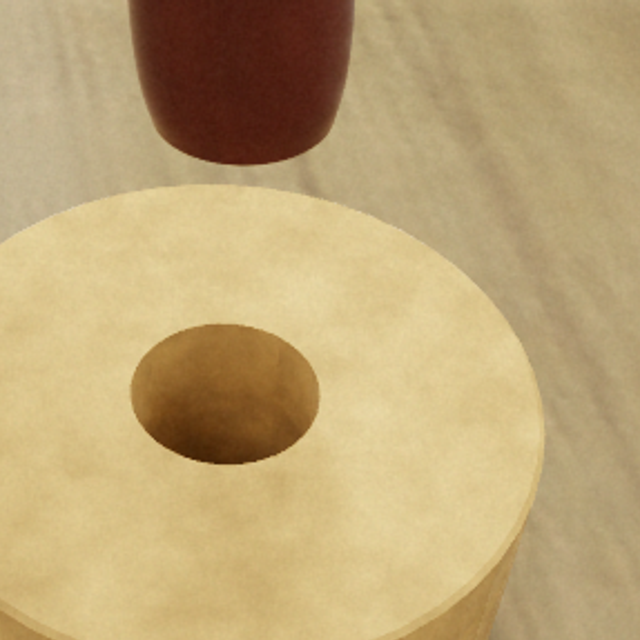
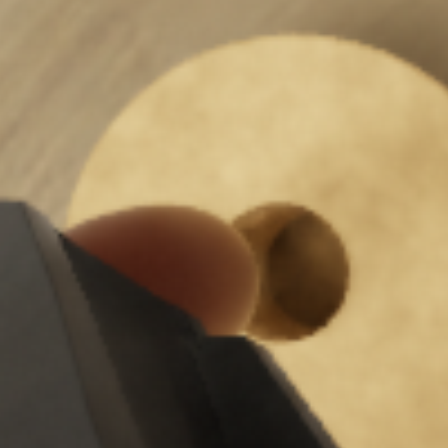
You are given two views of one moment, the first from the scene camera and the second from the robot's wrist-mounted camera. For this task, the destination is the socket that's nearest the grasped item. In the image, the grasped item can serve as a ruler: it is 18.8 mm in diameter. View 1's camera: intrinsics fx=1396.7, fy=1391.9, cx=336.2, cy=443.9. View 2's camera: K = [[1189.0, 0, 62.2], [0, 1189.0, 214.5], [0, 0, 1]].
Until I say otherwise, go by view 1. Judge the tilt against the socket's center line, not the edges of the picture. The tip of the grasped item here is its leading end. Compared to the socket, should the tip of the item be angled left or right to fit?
Left.

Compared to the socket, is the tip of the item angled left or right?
Right.

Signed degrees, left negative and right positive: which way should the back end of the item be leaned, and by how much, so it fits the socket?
+3°

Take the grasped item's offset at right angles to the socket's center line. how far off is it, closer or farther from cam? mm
farther, 1.6 mm

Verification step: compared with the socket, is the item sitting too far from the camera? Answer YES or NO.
YES

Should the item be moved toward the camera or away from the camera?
toward the camera

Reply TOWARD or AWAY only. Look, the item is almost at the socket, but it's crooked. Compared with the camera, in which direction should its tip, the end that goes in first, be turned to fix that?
AWAY

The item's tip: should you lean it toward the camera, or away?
away

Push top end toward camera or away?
toward
